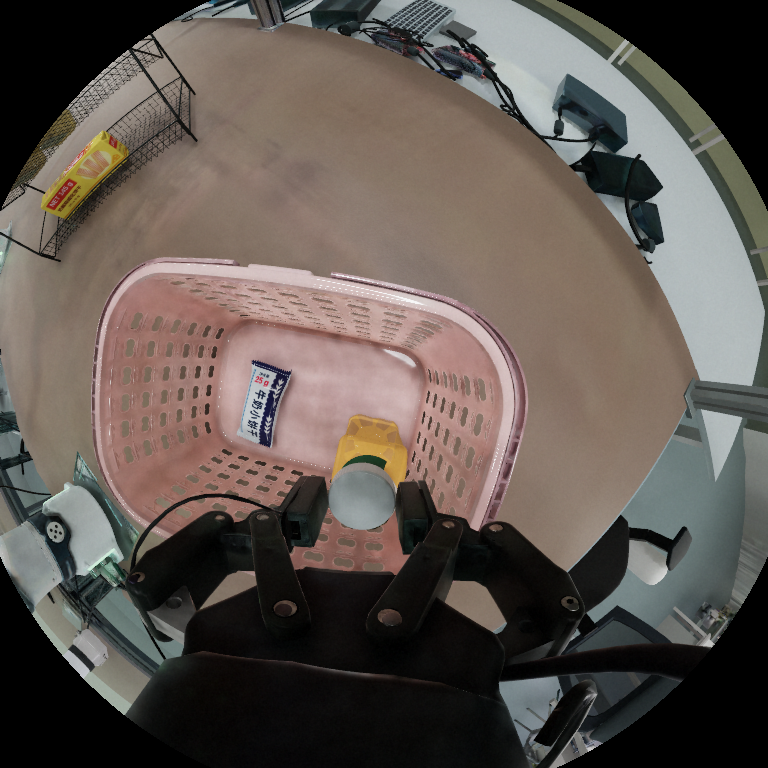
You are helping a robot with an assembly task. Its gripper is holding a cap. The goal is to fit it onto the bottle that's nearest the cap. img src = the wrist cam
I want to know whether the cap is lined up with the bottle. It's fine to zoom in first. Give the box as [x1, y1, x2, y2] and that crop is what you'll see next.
[290, 420, 420, 550]
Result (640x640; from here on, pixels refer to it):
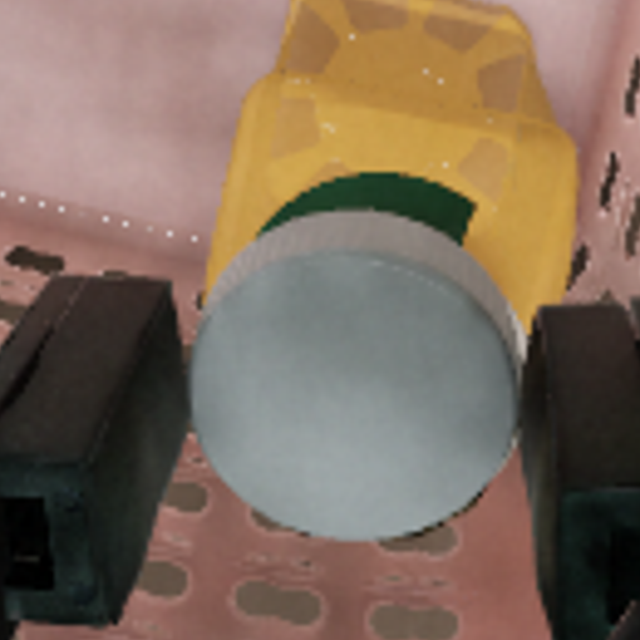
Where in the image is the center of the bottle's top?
[374, 434]
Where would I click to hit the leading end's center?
[356, 359]
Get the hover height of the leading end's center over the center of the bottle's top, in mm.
3.2
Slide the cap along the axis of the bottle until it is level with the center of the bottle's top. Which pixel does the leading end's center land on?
[358, 348]
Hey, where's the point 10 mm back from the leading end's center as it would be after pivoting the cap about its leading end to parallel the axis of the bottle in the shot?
[353, 397]
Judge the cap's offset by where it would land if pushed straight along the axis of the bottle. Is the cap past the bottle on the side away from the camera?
No
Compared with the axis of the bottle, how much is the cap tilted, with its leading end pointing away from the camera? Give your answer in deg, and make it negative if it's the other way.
1.9
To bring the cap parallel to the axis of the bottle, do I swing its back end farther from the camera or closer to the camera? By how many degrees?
1.9° farther
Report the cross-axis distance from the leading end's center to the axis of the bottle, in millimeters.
12.5
